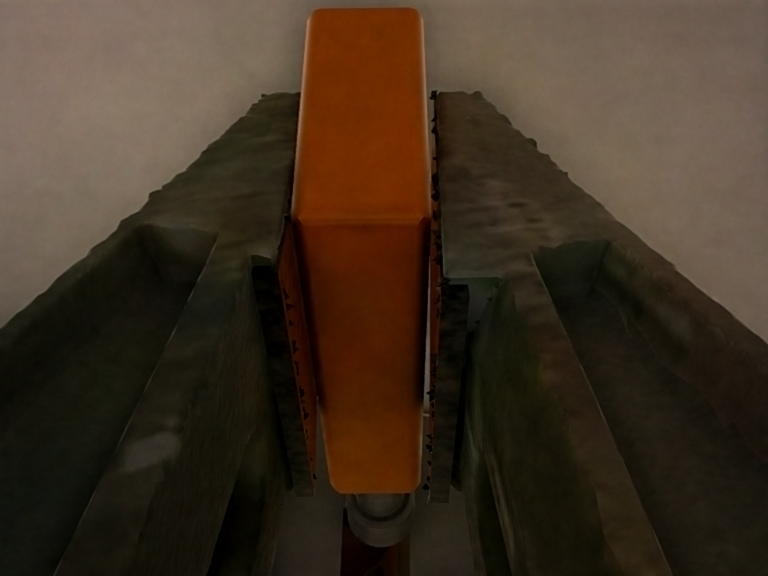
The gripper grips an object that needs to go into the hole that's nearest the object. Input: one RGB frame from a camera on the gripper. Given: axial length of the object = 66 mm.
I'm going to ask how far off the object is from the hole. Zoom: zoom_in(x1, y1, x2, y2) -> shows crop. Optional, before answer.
zoom_in(230, 296, 510, 576)
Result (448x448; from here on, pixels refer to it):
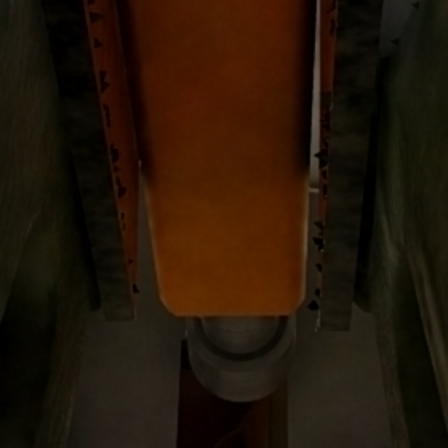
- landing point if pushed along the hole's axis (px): [203, 417]
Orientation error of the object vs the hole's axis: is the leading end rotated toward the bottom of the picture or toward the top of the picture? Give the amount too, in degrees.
up, 2 degrees
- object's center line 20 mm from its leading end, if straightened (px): [318, 227]
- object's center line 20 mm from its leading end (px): [236, 231]
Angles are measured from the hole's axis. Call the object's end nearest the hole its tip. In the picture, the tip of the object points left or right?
right
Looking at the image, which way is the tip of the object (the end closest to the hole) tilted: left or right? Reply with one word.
right
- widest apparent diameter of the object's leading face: 106 px
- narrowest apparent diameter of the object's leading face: 100 px
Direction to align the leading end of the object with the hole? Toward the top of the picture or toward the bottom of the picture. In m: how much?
up, 0.002 m
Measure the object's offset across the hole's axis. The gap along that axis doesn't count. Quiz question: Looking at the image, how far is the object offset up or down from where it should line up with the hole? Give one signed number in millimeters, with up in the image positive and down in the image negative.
-2 mm
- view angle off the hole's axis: 26 degrees
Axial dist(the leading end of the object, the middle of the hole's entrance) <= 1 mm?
no
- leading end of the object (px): [241, 353]
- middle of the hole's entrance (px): [233, 398]
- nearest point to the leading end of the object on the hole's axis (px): [274, 334]
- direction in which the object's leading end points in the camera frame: [0.01, 0.60, 0.80]
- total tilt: 16 degrees
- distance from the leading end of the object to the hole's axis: 0.003 m
